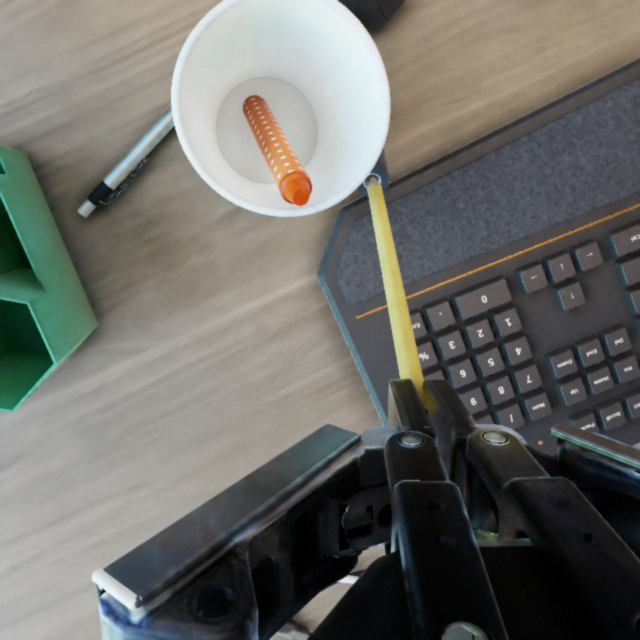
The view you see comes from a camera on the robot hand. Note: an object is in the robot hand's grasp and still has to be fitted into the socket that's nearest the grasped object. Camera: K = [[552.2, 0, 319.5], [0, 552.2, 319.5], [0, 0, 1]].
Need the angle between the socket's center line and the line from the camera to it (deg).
31

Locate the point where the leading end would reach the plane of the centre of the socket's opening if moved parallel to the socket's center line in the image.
(371, 168)

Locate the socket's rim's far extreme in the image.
(373, 188)

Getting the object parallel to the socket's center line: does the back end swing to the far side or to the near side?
far side

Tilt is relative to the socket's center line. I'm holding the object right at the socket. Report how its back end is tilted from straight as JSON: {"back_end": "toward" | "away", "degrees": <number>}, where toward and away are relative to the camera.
{"back_end": "toward", "degrees": 4}

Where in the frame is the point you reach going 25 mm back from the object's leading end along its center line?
(376, 198)

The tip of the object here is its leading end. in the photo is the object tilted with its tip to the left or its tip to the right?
left

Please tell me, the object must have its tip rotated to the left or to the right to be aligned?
To the right.

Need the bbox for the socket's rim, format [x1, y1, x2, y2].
[364, 174, 379, 188]

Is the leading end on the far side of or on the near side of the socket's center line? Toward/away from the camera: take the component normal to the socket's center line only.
near side

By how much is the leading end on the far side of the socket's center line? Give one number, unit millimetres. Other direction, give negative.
-7.5

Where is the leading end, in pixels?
(371, 174)

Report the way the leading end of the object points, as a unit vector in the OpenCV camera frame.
[-0.02, -0.65, 0.76]

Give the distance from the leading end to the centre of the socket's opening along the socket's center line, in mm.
5.8

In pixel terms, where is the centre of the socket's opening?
(372, 181)
